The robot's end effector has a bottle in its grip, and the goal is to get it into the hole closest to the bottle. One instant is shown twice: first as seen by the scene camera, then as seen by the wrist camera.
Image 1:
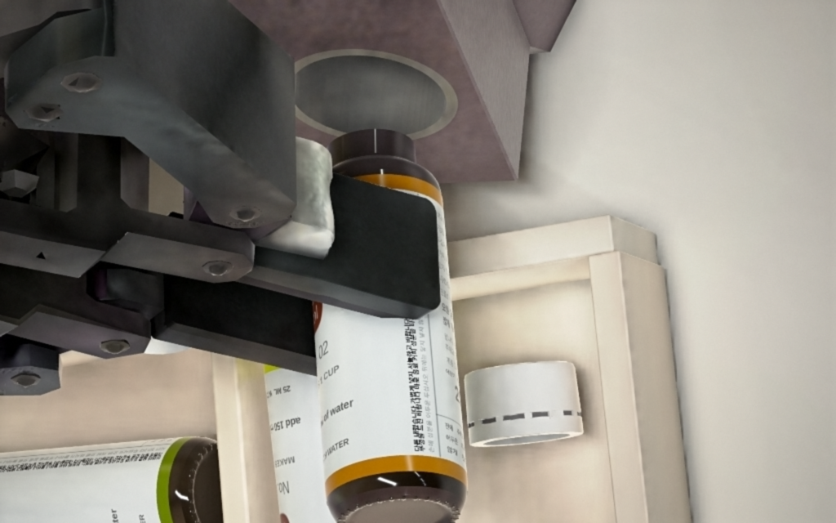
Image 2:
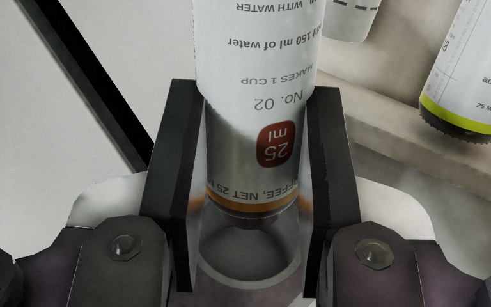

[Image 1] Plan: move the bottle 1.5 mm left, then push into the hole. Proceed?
No. Tilt the bottle's rear end 10° left, pivoting on its leading end. Then make that move, and push it straight in.
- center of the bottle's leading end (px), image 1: x=370, y=149
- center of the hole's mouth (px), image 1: x=367, y=97
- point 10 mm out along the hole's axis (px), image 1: x=362, y=145
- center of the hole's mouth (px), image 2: x=247, y=231
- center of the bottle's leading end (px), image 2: x=250, y=205
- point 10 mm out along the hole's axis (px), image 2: x=250, y=212
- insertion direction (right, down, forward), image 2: [-0.08, 0.62, 0.78]
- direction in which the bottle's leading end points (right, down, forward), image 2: [-0.02, 0.75, 0.66]
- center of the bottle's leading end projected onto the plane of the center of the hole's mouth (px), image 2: x=247, y=226
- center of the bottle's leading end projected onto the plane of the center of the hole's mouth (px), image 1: x=376, y=99
